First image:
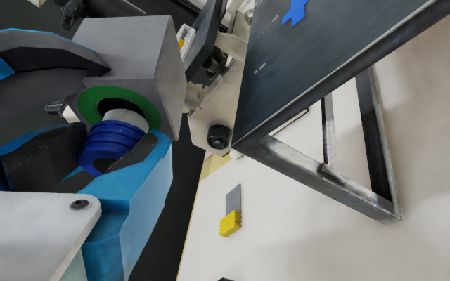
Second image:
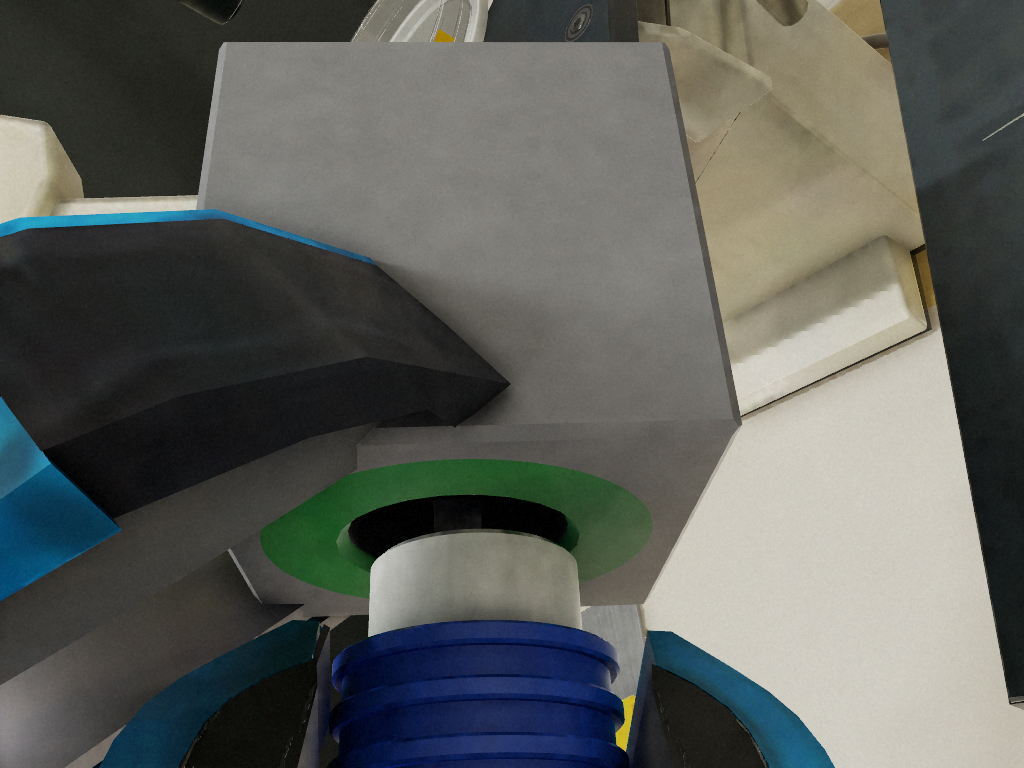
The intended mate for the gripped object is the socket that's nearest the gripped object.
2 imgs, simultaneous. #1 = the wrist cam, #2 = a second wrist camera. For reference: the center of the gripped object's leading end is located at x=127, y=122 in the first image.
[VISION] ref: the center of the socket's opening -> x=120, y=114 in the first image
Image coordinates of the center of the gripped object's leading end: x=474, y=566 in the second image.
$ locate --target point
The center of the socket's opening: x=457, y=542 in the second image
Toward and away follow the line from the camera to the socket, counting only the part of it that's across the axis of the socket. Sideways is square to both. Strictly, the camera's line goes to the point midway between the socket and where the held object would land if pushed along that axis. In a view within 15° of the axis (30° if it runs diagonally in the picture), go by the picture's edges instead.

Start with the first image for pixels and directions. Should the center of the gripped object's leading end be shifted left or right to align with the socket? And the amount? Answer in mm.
Left, 5.8 mm

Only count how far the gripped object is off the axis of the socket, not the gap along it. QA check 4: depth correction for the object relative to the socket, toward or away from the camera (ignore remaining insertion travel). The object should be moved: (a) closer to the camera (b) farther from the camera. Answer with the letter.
a

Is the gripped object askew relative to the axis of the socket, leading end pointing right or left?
Right

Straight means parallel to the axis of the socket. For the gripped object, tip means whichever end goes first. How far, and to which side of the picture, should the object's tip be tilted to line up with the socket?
2° to the left

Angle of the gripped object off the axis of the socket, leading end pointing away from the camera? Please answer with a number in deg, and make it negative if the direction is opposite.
0

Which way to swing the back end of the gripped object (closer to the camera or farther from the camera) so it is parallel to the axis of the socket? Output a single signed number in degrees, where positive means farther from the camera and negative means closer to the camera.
0
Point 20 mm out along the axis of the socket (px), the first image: x=113, y=137
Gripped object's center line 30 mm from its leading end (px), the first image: x=115, y=156
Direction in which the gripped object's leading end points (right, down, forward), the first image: [0.05, -0.81, 0.59]
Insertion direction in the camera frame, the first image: [0.02, -0.82, 0.58]
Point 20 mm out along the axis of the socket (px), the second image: x=462, y=677
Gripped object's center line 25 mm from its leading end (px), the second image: x=477, y=733
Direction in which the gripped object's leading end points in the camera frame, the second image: [-0.04, -0.86, 0.52]
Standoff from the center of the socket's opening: 1.3 mm
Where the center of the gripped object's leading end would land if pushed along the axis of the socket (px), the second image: x=473, y=558
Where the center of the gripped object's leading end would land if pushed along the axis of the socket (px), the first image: x=127, y=121
